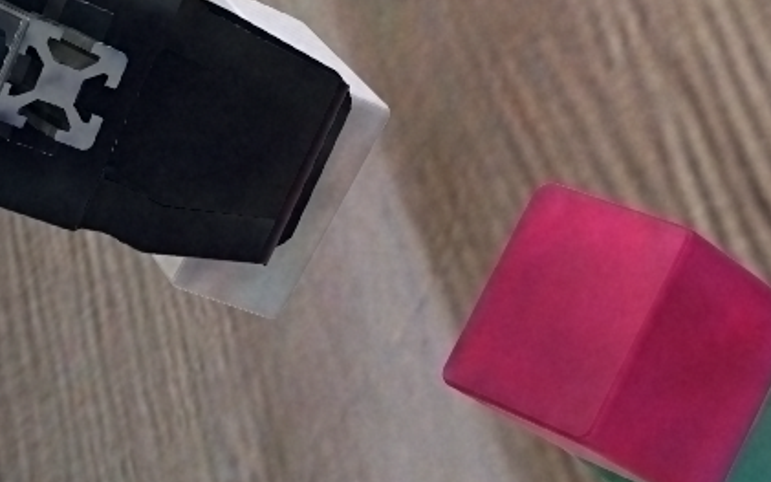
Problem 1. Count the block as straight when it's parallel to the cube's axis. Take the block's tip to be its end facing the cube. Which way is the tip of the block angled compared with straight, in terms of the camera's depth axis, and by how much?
Toward the camera, 8.0°

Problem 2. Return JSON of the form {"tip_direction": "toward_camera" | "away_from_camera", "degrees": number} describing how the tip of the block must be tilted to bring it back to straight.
{"tip_direction": "away_from_camera", "degrees": 8.0}

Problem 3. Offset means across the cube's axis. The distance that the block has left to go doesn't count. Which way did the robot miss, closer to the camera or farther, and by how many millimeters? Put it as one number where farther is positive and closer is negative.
+17.6 mm

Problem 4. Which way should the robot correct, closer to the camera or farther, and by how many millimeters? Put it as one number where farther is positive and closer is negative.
-17.6 mm

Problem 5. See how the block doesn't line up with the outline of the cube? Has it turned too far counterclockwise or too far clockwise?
clockwise

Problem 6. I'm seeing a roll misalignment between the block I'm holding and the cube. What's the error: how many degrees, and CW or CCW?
14.6° CW

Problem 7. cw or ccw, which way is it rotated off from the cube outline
cw

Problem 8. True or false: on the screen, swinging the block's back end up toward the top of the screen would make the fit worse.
False
